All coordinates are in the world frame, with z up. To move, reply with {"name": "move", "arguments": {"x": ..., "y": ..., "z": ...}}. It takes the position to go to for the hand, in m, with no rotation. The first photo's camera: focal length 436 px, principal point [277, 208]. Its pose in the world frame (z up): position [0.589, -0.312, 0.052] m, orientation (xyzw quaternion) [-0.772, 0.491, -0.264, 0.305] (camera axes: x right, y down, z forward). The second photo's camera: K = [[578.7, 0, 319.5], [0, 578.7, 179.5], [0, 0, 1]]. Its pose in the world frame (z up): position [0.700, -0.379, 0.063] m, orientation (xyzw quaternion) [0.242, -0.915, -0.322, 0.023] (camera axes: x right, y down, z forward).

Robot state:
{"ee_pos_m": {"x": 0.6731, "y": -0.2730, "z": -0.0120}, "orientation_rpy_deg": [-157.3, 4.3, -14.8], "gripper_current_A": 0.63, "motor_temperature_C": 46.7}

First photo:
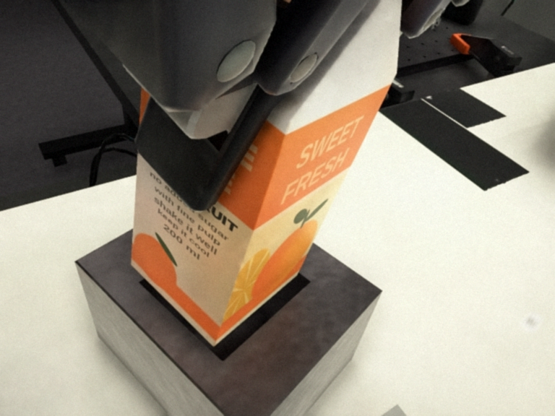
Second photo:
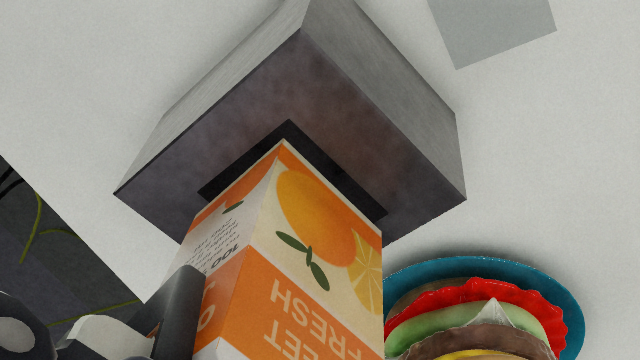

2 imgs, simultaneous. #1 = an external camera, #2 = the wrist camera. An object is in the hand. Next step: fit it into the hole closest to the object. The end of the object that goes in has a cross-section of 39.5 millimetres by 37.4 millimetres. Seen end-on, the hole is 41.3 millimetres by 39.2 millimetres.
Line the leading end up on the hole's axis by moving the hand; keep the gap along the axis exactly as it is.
{"name": "move", "arguments": {"x": 0.6742, "y": -0.2759, "z": -0.0120}}
